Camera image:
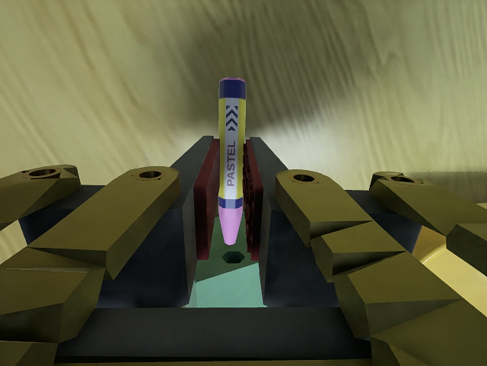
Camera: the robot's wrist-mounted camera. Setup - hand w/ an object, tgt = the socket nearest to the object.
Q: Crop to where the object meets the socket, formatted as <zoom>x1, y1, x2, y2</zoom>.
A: <zoom>130, 130, 300, 300</zoom>
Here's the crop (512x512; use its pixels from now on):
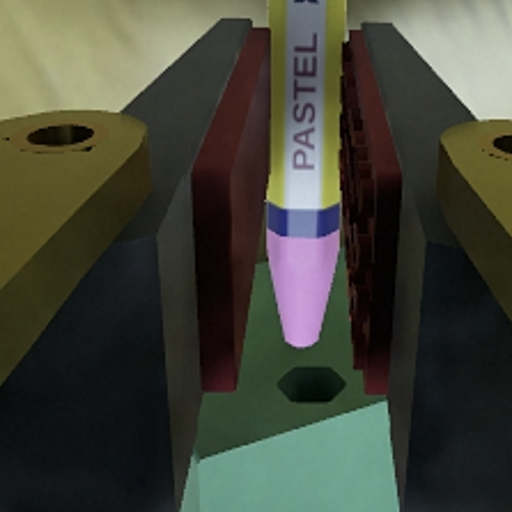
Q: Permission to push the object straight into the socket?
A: No. Tilt the object's rear end 4 deg toward the viewer, pivoting on its leading end. Move the object 1.7 mm to the right and 7.0 mm away from the viewer. Then guide it straight in.
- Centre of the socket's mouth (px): [311, 383]
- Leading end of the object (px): [301, 342]
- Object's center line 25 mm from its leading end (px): [303, 193]
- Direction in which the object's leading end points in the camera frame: [-0.03, 0.98, 0.21]
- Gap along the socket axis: 12.4 mm
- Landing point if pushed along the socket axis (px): [301, 408]
